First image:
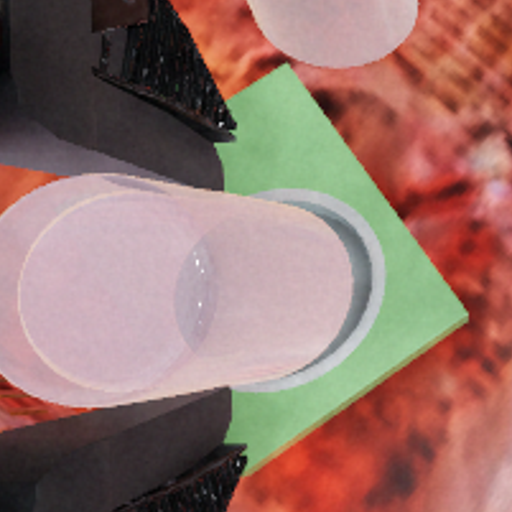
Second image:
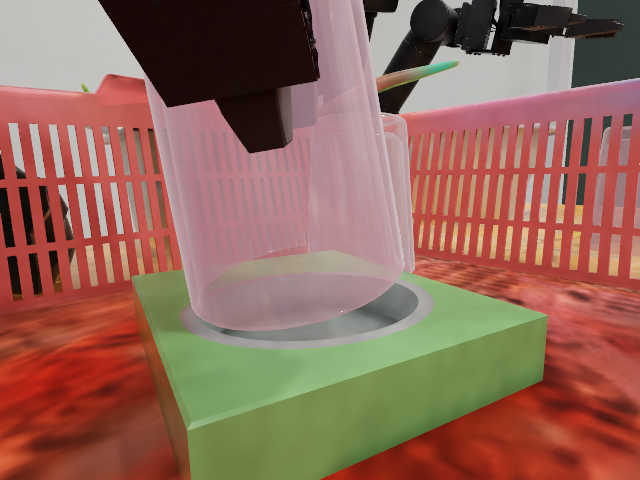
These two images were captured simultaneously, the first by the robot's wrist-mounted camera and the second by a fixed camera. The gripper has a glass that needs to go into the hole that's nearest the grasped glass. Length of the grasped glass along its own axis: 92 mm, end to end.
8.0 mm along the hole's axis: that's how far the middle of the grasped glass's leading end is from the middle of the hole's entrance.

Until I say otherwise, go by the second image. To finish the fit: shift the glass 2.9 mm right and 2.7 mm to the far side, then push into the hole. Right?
No. Swing the glass's back end 7.7° right and 9.2° to the far side, pivoting on its leading end. Then make that move, and slide it straight in.
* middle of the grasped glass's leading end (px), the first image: [260, 292]
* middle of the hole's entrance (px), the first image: [275, 288]
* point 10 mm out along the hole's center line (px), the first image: [267, 282]
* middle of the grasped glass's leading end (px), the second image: [301, 277]
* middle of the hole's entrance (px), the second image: [311, 299]
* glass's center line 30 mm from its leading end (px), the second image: [284, 182]
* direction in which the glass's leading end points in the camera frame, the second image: [0.15, 0.93, 0.32]
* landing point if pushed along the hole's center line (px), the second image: [302, 302]
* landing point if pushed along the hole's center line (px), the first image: [267, 296]
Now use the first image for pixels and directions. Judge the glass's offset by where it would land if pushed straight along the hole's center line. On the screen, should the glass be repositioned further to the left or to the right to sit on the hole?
It should be repositioned further to the right.
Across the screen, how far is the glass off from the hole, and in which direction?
2.4 mm to the left
